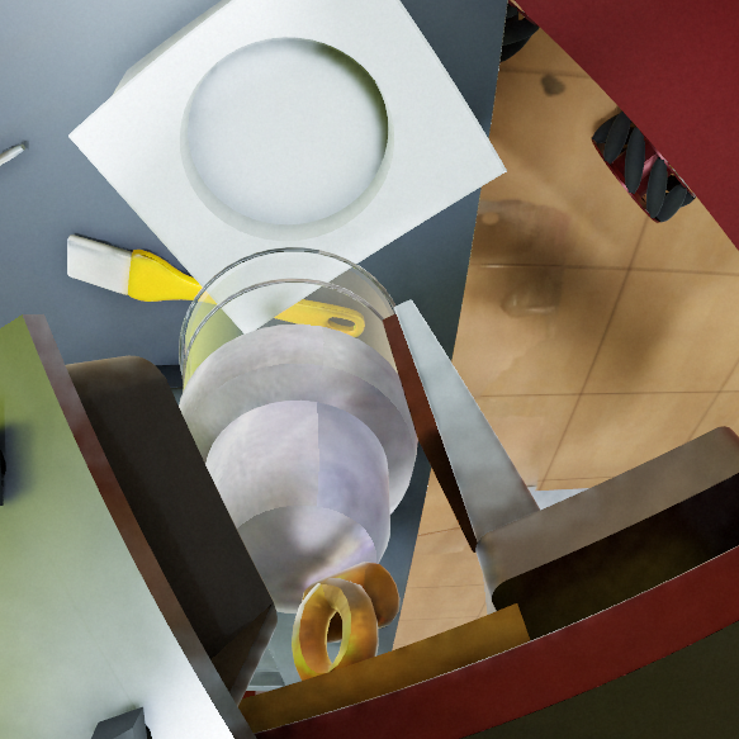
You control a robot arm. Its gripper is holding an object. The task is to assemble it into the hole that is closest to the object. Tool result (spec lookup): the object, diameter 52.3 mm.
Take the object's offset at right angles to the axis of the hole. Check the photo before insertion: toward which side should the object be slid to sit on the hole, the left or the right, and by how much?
The left, 4 mm

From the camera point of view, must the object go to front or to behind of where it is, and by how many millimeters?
To front, 41 mm

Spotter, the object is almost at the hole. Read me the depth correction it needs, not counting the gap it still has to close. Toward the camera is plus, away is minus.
+41 mm

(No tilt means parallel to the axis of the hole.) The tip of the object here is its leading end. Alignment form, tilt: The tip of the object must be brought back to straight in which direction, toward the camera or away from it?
The tip must be brought back 4° toward the camera.
